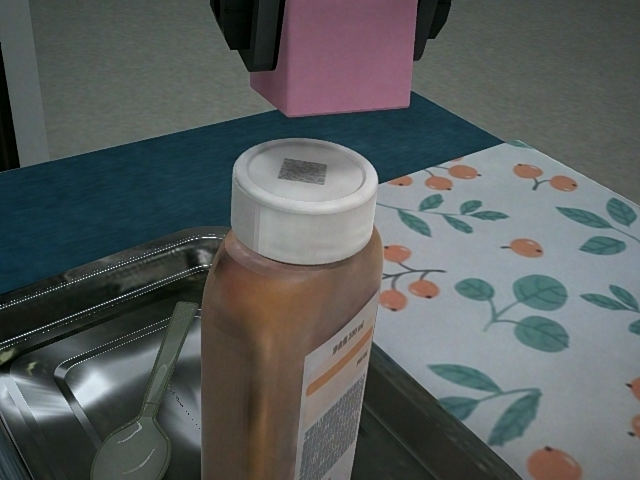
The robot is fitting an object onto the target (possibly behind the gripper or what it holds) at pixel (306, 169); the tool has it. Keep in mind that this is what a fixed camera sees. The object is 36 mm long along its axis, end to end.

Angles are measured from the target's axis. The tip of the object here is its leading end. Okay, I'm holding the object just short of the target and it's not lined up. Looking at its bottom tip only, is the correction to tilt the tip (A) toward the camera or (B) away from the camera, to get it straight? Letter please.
B
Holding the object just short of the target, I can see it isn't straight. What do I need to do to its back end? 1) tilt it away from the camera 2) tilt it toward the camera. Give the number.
2
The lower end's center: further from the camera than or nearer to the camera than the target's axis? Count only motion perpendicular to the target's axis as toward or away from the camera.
Further
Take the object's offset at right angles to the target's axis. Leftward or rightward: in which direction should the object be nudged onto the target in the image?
Leftward
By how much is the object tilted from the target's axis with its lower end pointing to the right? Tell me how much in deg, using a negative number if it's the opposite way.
3
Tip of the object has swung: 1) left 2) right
2
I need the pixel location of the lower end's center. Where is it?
(328, 97)
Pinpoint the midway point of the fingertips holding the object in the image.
(328, 29)
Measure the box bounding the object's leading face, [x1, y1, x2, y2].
[249, 80, 412, 118]
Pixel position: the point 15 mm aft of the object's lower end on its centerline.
(330, 42)
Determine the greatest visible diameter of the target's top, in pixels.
145
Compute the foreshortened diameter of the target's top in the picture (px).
71
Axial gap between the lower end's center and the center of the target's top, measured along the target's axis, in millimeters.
18.2 mm
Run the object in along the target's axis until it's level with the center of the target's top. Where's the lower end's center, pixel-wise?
(322, 155)
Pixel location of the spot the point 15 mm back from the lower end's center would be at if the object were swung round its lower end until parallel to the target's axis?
(333, 44)
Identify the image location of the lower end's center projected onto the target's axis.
(311, 109)
